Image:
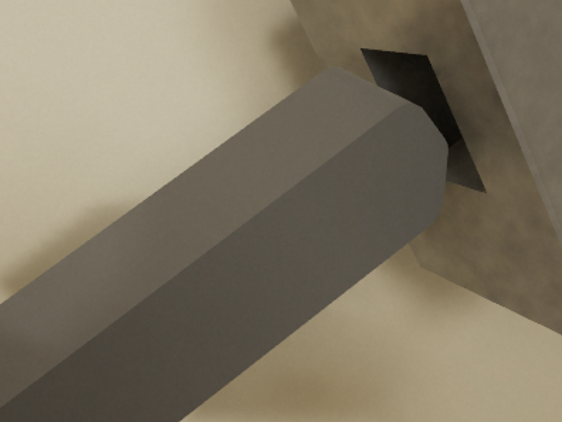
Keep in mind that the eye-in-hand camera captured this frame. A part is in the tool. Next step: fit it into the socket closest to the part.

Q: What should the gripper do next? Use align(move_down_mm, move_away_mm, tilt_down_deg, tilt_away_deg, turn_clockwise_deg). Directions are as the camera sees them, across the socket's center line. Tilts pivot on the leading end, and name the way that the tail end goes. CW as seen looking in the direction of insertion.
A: align(0.4, 1.8, 0, 0, -16)
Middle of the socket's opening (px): [421, 118]
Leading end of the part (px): [408, 124]
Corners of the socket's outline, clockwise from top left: [359, 48], [427, 55], [487, 193], [417, 171]
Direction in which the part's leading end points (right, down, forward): [0.80, -0.56, 0.22]
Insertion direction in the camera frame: [0.80, -0.56, 0.21]
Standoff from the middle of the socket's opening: 3 mm
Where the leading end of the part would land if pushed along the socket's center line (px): [425, 112]
